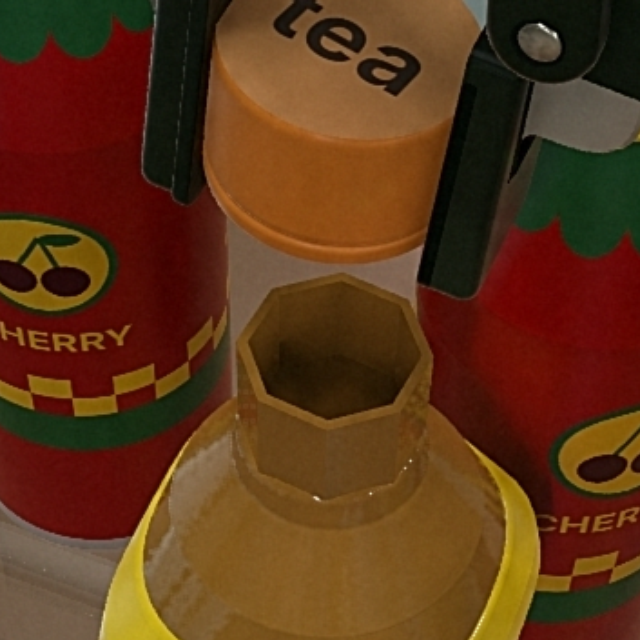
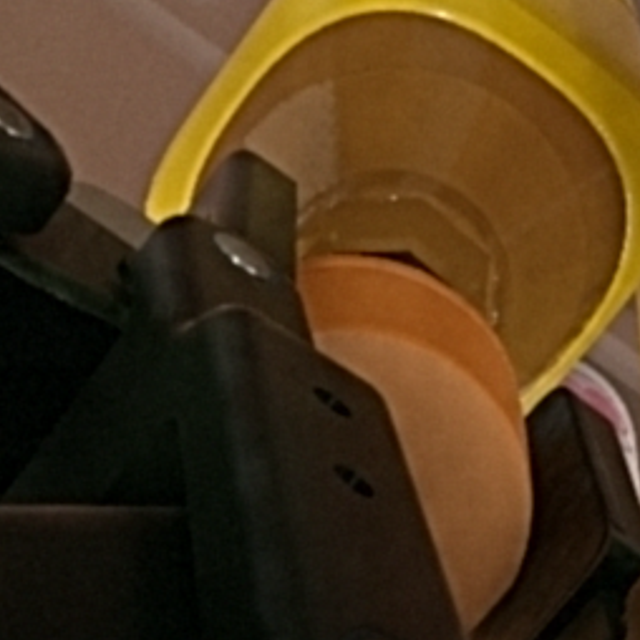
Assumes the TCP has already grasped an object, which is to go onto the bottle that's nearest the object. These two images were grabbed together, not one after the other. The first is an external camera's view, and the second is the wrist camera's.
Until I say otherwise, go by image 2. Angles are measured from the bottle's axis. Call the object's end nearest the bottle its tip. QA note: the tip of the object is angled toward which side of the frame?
Left
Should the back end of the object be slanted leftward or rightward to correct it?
It should be slanted leftward.
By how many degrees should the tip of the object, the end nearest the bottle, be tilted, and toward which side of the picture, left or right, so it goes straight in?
4° to the right
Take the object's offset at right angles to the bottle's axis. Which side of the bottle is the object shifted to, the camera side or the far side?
The camera side, 3.6 mm.
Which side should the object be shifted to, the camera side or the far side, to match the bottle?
The far side, 3.6 mm.
